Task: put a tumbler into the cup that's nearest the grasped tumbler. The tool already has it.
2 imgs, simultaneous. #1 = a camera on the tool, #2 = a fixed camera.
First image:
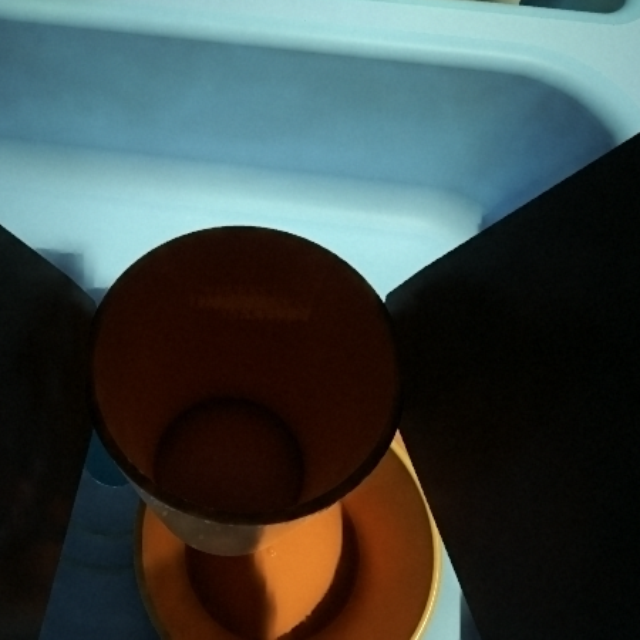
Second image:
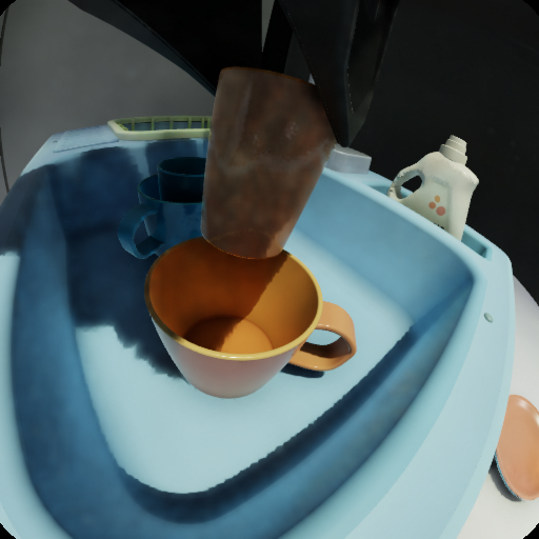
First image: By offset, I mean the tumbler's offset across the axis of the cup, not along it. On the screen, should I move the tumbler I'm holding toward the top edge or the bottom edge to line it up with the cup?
bottom
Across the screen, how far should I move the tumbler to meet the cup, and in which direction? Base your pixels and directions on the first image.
11.0 mm to the right
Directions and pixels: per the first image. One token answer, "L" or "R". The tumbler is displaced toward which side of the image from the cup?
L
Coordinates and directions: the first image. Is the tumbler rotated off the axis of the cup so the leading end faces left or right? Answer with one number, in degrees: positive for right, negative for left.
-1
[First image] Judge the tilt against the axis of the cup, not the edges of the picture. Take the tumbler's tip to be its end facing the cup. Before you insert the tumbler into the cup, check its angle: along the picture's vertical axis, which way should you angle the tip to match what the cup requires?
Up
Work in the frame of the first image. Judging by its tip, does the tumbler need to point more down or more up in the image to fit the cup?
up
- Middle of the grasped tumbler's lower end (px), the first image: [227, 472]
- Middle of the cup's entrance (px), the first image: [286, 539]
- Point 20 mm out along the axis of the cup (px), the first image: [297, 532]
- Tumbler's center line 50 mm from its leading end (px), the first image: [242, 367]
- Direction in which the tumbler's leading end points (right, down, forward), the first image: [0.00, 0.47, 0.88]
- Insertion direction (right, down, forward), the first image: [0.03, 0.35, 0.94]
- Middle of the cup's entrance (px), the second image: [235, 280]
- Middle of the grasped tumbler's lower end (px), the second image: [242, 236]
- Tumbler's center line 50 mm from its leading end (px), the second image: [284, 95]
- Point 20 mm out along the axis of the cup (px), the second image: [243, 225]
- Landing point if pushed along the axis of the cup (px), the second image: [239, 252]
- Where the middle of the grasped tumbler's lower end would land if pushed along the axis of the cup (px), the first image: [227, 477]
